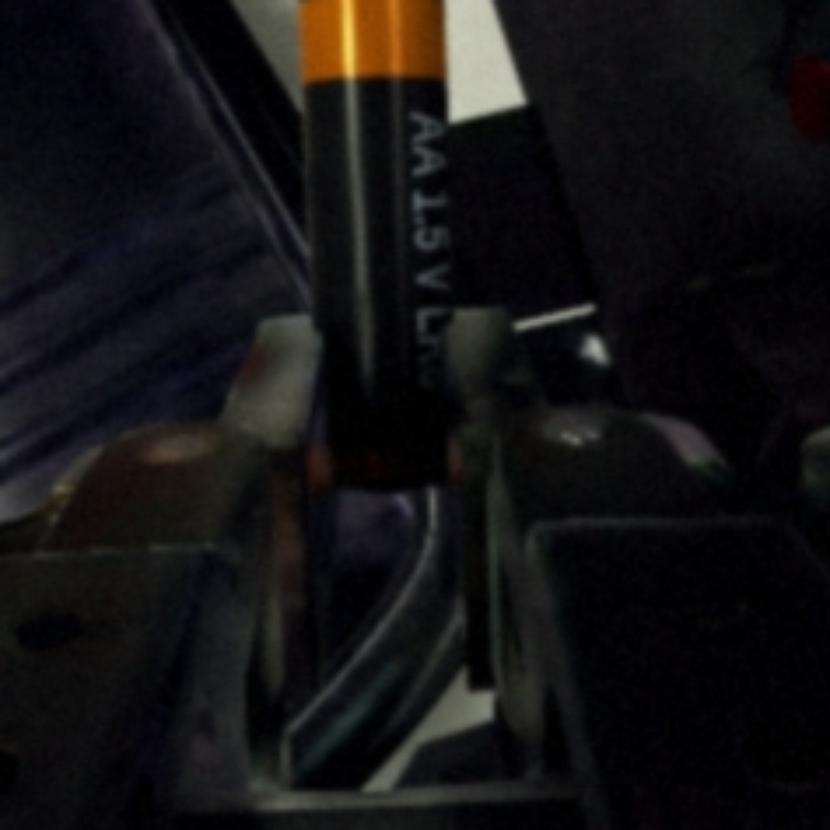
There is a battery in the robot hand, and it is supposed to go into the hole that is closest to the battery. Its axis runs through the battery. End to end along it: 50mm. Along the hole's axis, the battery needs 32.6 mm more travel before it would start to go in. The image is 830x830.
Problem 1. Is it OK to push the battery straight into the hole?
No. Tilt the battery's rear end 16° left and 2° toward the camera, pivoting on its leading end. Shift the battery 2.1 mm right and 2.2 mm toward the camera. Then slide it straight in.

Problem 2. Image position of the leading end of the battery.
[388, 490]

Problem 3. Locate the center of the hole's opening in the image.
[503, 781]

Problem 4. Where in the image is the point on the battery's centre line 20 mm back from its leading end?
[384, 293]

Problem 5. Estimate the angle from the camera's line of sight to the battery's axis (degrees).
76°

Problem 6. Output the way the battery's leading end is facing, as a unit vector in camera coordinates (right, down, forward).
[0.02, 1.00, 0.09]

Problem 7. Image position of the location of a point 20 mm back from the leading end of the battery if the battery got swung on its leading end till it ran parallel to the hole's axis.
[328, 303]

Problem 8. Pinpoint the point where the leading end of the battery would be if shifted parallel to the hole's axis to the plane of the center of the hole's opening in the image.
[480, 776]

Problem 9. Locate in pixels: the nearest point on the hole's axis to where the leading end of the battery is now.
[410, 489]
